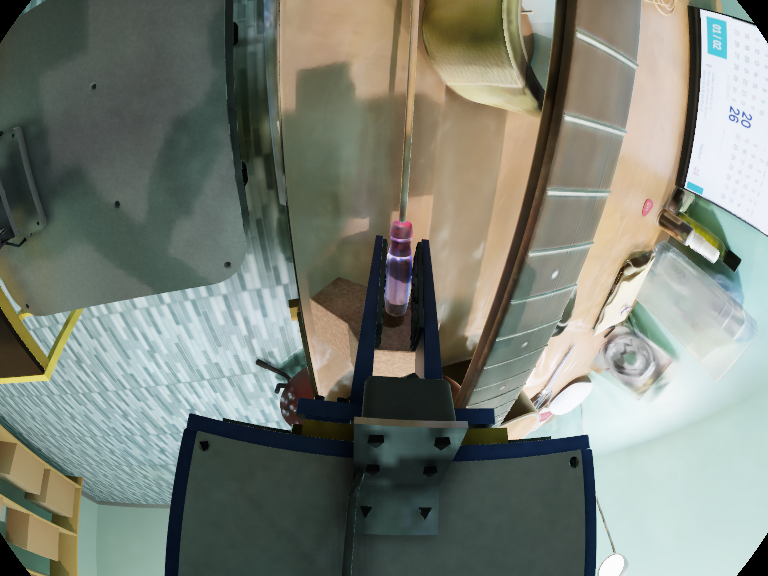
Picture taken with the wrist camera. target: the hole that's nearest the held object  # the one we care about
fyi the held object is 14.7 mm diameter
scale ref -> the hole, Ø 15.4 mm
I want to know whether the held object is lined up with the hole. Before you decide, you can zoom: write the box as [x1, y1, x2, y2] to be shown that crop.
[330, 230, 460, 360]
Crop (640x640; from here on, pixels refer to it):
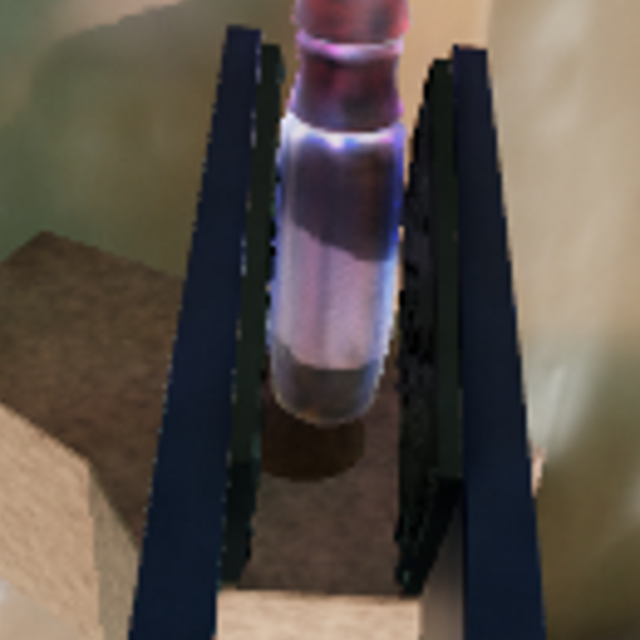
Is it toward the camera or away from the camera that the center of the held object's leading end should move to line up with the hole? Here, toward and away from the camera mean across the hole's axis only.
Toward
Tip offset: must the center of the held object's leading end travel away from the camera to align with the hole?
No
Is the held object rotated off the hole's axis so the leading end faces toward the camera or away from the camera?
Toward
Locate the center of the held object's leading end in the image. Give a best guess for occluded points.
x=323, y=401
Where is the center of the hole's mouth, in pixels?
x=303, y=436
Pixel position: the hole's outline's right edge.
x=367, y=439
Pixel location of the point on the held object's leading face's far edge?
x=324, y=374
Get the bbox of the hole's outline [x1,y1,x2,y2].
[240, 393, 366, 481]
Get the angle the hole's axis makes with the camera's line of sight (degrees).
46 degrees
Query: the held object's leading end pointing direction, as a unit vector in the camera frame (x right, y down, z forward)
[-0.04, 0.86, 0.51]
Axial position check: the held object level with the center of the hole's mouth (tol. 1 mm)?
Yes
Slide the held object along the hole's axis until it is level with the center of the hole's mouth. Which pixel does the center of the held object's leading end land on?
x=323, y=406
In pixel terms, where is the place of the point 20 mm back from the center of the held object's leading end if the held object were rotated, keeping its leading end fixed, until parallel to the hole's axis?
x=330, y=274
